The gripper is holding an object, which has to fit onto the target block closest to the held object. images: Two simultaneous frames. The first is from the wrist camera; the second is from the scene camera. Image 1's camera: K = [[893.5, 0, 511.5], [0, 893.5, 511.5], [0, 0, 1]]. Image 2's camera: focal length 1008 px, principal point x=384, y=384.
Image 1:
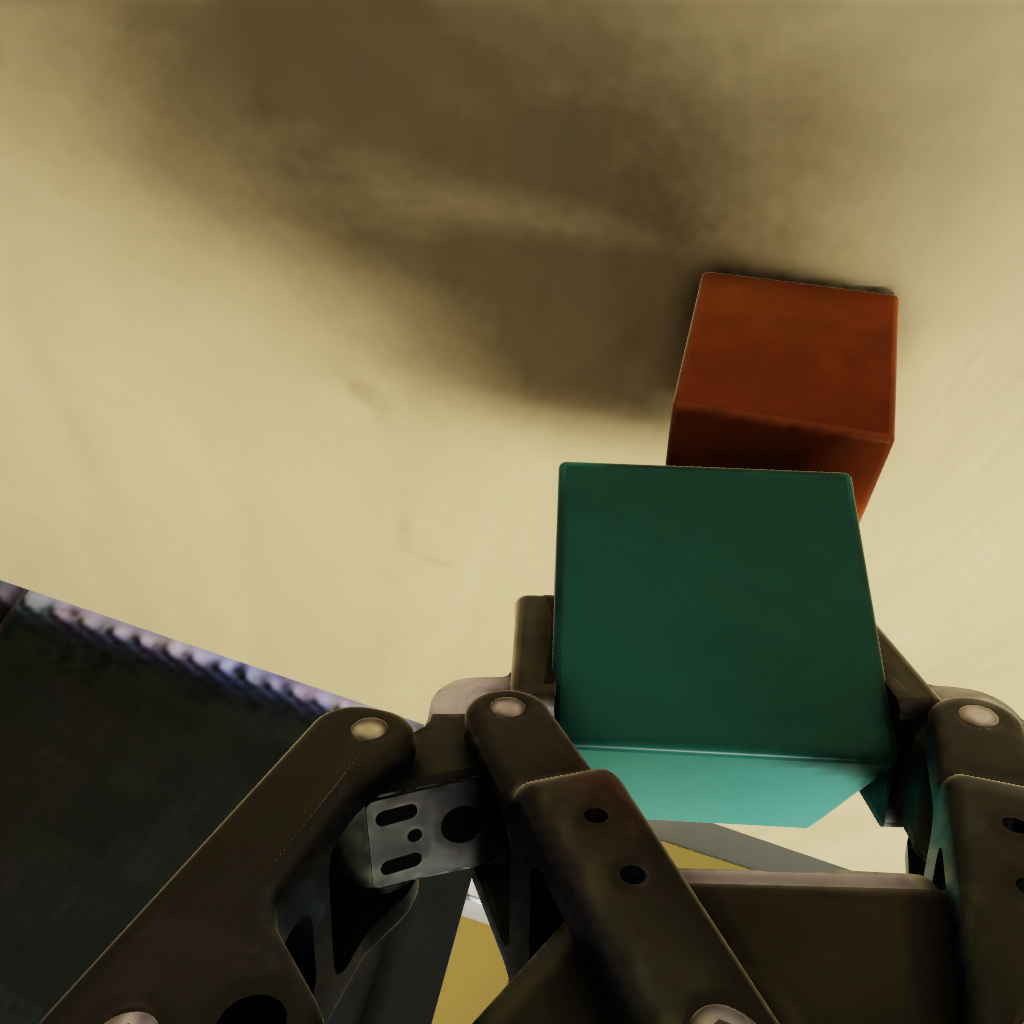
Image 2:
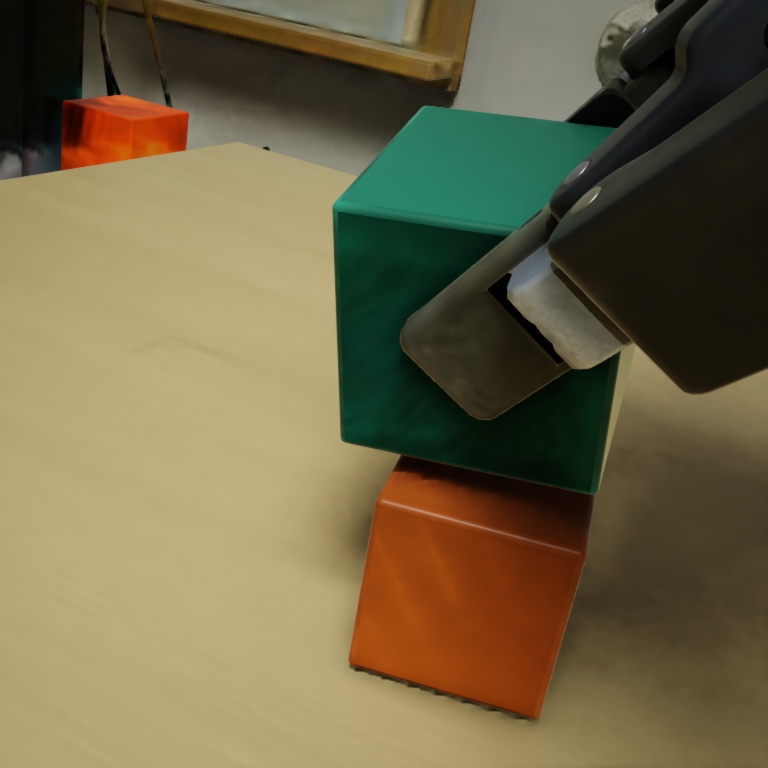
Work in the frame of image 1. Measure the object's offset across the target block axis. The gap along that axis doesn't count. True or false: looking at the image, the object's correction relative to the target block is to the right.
True

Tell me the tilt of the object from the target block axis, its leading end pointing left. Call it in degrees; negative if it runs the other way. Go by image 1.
11

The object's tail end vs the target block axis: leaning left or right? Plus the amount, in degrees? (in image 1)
right, 11°

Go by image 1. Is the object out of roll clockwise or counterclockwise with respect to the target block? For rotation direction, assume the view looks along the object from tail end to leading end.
clockwise

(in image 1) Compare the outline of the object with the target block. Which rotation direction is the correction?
Counterclockwise

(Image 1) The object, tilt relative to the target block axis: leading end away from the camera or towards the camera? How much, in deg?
towards, 6°

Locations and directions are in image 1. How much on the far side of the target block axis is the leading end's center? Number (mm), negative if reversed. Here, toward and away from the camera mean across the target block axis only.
4.0
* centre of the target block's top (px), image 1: x=764, y=488
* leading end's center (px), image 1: x=684, y=532
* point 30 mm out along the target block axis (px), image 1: x=745, y=620
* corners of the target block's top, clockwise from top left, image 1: x=671, y=404, x=899, y=440, x=845, y=562, x=656, y=527
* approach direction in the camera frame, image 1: [0.27, -0.79, 0.55]
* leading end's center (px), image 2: x=495, y=396
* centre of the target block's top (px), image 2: x=496, y=476
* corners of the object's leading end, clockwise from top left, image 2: x=417, y=316, x=634, y=355, x=596, y=500, x=338, y=444
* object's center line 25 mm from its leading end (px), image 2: x=504, y=289
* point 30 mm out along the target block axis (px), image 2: x=529, y=336
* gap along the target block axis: 10.6 mm
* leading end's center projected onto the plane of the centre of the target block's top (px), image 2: x=485, y=442
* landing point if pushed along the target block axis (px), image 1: x=693, y=490

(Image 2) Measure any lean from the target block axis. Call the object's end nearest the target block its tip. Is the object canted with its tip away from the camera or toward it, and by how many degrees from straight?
Tip away from the camera, 11°

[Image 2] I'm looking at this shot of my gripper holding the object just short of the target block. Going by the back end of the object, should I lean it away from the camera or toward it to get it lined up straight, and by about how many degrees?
Away from the camera, 11°
